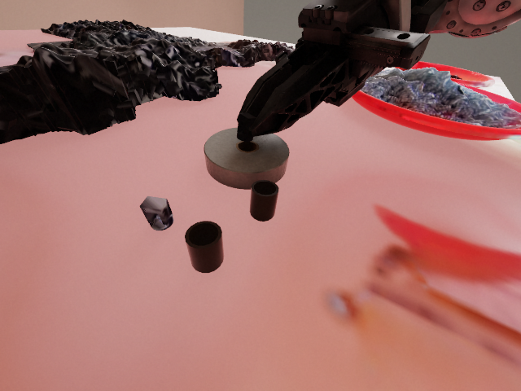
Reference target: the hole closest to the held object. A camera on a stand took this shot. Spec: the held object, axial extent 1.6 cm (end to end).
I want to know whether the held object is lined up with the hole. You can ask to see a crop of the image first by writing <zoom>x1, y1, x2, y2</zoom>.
<zoom>190, 70, 290, 170</zoom>
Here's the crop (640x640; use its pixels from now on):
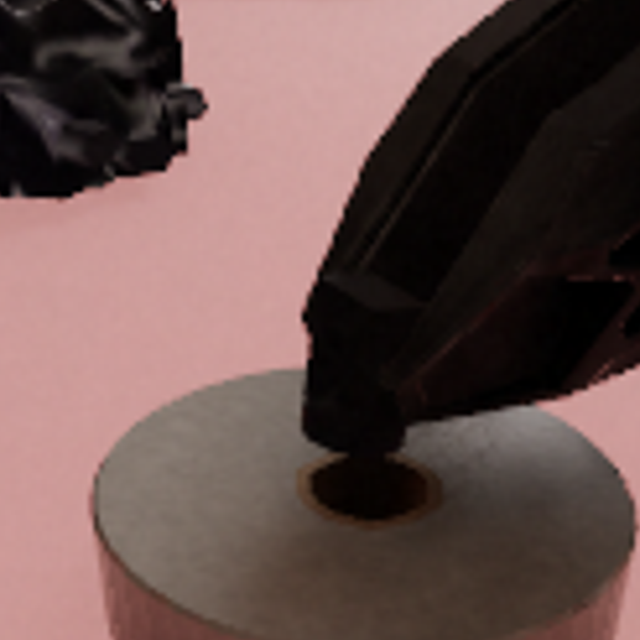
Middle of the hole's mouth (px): x=369, y=486
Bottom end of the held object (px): x=351, y=438
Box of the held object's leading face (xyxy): [300, 416, 403, 462]
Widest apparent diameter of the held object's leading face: 104 px
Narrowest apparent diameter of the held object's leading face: 42 px
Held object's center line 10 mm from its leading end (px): x=364, y=348
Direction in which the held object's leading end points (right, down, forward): [-0.18, 0.76, 0.62]
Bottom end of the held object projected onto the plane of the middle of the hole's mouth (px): x=350, y=489
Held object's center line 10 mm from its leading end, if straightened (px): x=353, y=351
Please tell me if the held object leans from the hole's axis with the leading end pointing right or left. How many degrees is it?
6.5° left
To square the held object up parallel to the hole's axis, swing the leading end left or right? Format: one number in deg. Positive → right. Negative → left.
6.5
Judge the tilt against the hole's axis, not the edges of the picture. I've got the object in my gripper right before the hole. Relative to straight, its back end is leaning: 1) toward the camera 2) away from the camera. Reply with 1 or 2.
2
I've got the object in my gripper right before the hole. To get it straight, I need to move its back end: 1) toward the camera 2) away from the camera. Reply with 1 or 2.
1
